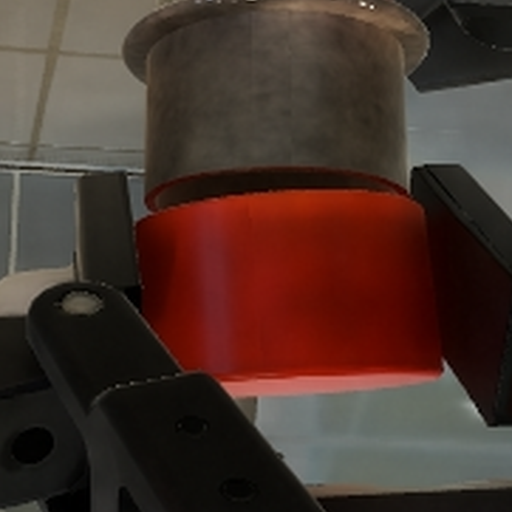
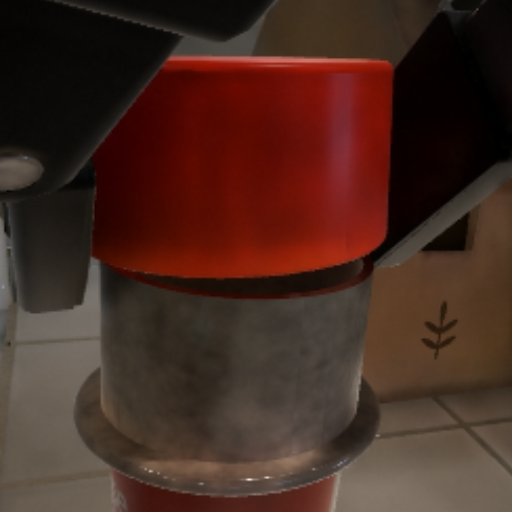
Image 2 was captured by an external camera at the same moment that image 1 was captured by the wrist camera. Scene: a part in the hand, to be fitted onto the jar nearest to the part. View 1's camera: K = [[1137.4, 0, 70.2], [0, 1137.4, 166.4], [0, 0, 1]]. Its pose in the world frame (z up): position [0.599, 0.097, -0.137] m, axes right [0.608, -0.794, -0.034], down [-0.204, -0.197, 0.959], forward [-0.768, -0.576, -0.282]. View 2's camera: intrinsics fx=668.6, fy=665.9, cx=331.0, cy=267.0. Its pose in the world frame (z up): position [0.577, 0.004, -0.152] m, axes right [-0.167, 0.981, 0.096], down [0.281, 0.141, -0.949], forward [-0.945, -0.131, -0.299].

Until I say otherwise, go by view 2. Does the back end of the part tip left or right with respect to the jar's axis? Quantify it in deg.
5° left

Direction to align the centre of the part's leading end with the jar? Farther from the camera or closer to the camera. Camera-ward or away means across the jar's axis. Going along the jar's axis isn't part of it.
Closer

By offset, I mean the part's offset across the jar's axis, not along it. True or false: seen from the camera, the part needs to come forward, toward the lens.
True

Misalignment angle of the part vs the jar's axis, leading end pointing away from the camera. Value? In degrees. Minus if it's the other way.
0
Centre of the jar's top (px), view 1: (274, 203)
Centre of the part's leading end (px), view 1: (271, 223)
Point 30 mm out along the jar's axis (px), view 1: (278, 415)
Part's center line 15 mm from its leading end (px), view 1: (281, 326)
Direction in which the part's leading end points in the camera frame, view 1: [-0.04, -0.97, 0.26]
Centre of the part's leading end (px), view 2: (236, 230)
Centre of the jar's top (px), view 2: (240, 251)
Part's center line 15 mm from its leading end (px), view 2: (233, 123)
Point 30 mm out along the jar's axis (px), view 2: (254, 26)
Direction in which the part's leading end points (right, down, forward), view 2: [-0.01, 0.95, 0.31]
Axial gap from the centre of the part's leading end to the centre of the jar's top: 2.4 mm
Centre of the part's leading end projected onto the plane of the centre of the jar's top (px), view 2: (235, 247)
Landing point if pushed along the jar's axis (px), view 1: (271, 207)
